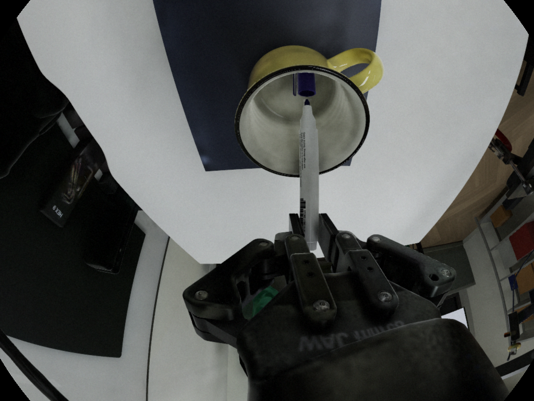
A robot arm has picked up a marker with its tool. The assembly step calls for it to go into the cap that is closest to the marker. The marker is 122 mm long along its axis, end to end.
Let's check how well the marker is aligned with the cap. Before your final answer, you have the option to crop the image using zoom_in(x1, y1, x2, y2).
zoom_in(240, 50, 340, 150)
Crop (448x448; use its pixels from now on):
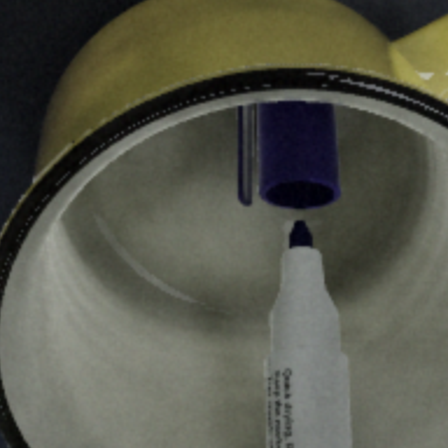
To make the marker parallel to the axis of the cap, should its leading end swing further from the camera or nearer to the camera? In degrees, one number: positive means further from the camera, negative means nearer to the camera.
-6
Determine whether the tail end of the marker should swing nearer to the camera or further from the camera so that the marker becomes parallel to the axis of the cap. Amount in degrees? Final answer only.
further, 6°
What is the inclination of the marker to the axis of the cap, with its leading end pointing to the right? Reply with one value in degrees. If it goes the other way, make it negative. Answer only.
-1
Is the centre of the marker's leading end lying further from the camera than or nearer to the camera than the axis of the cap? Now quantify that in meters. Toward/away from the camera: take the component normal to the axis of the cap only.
nearer, 0.002 m
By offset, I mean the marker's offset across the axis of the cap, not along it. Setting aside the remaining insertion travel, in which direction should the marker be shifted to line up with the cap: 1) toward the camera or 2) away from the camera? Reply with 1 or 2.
2
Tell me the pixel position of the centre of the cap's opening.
[300, 194]
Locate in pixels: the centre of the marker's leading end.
[299, 220]
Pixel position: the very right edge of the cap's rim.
[334, 194]
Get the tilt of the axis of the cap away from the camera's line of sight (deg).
67°
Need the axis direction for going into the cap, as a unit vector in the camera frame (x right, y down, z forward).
[0.01, -1.00, -0.09]
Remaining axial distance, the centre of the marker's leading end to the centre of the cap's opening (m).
0.006 m
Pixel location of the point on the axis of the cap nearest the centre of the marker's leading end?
[301, 224]
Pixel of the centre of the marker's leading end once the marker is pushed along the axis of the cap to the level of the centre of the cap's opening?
[298, 191]
